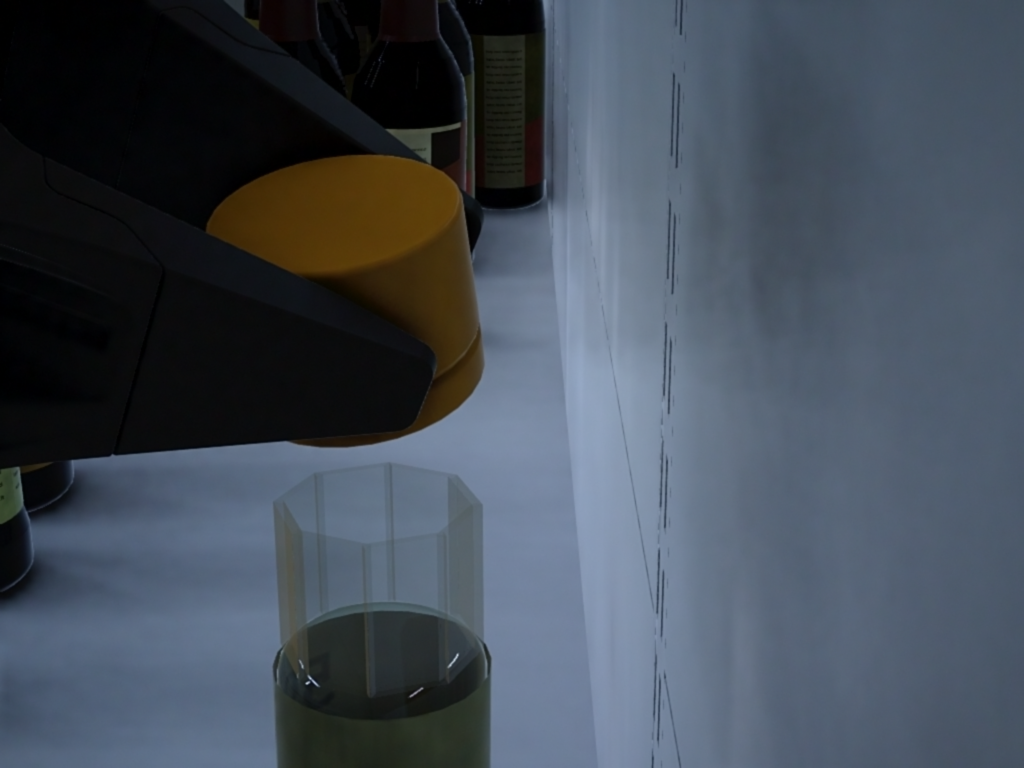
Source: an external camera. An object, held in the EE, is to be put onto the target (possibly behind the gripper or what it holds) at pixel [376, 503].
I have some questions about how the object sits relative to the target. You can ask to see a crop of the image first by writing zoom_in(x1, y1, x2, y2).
zoom_in(70, 110, 620, 660)
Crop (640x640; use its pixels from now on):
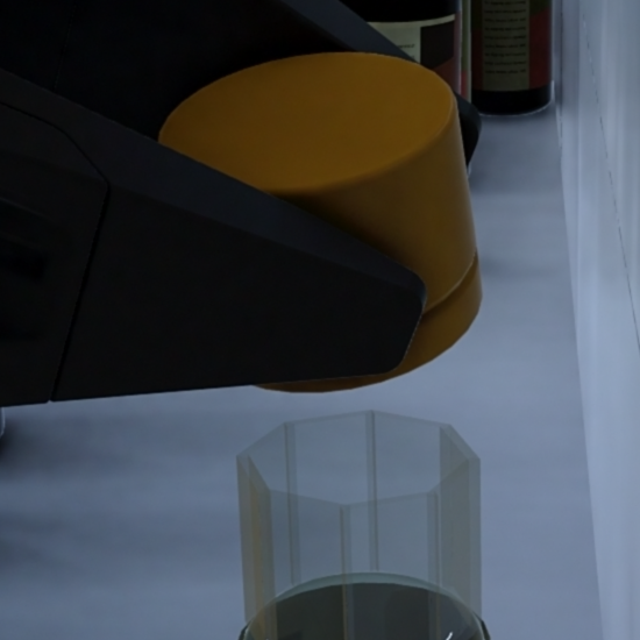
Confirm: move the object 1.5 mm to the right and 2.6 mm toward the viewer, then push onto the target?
No. Swing the object's tail end 7° to the right and 12° away from the viewer, pivoting on its bottom. Then make that move, and slide it straight on.
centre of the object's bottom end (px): (338, 311)
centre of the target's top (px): (356, 457)
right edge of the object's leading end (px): (485, 291)
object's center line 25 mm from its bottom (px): (304, 119)
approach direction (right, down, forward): [0.00, 0.94, 0.35]
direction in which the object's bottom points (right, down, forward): [0.10, 0.84, 0.54]
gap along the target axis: 17.3 mm
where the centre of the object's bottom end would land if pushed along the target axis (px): (343, 448)
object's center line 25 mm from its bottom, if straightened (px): (331, 100)
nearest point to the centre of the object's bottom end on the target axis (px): (352, 319)
